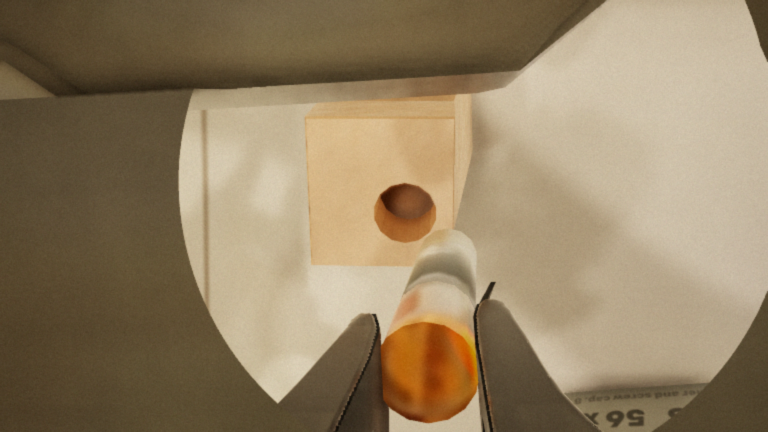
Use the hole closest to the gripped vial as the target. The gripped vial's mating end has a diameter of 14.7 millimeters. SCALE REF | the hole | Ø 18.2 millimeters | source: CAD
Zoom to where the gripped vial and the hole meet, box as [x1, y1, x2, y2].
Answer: [300, 100, 620, 420]
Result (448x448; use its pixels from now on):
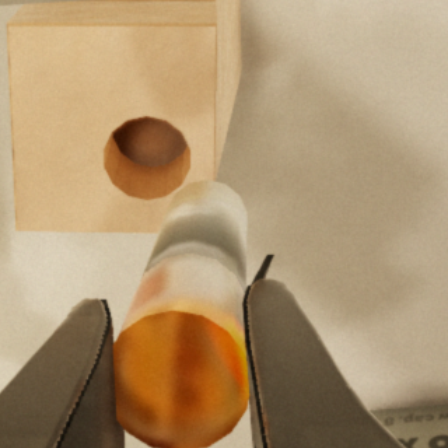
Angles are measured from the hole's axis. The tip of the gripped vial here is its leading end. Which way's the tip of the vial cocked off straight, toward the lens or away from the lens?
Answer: Away
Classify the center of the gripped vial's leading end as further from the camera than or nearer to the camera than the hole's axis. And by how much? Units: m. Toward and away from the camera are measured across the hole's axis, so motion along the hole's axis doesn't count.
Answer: 0.0011 m further
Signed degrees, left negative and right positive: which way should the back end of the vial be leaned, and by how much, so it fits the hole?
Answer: +3°
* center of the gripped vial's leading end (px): (206, 218)
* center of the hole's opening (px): (147, 158)
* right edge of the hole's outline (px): (191, 162)
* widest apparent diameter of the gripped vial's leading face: 81 px
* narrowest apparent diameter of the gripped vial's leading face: 78 px
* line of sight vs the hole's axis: 18 degrees
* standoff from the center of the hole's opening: 0.0290 m
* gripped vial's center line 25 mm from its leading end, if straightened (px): (207, 275)
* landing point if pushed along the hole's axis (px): (206, 168)
